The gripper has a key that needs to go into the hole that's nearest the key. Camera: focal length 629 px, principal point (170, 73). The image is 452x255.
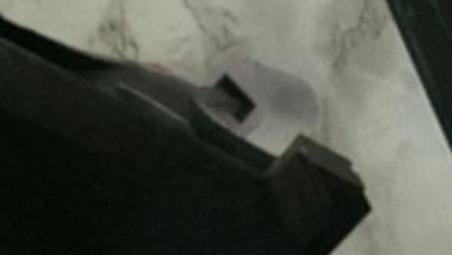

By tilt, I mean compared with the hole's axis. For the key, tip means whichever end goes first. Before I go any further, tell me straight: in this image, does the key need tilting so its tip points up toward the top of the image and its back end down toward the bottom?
No

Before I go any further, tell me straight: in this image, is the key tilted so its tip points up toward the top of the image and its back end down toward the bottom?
Yes

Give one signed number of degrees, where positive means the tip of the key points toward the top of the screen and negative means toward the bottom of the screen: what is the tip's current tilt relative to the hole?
8

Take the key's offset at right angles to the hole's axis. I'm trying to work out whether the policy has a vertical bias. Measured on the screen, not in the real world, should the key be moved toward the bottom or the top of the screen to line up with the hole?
Top

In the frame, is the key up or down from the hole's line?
It's down from the line in the frame.
